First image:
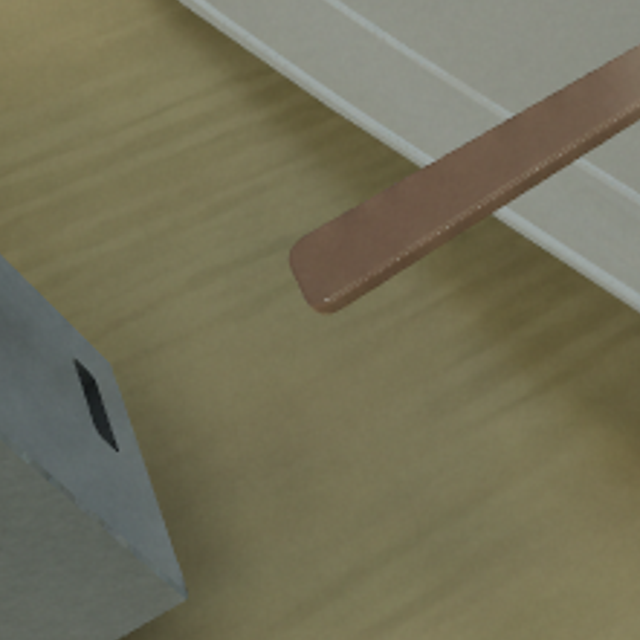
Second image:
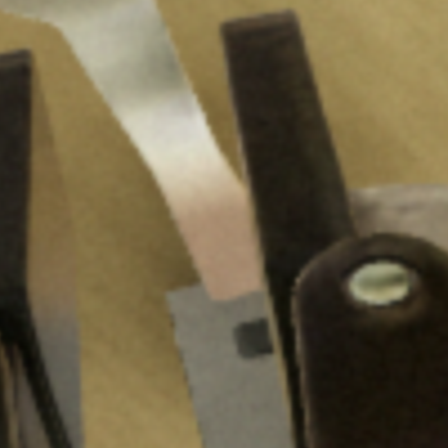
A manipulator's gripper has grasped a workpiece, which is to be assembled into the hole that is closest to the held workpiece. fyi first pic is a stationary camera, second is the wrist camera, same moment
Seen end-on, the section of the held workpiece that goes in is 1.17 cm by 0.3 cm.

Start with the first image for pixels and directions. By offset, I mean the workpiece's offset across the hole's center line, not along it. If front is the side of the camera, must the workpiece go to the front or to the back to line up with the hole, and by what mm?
To the front, 1.6 mm.
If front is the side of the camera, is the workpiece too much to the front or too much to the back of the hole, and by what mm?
Too much to the back, 1.6 mm.
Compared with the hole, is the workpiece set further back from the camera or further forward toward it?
Further back
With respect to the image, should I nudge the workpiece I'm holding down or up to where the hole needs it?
up
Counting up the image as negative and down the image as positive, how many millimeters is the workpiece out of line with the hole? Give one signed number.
+1.2 mm
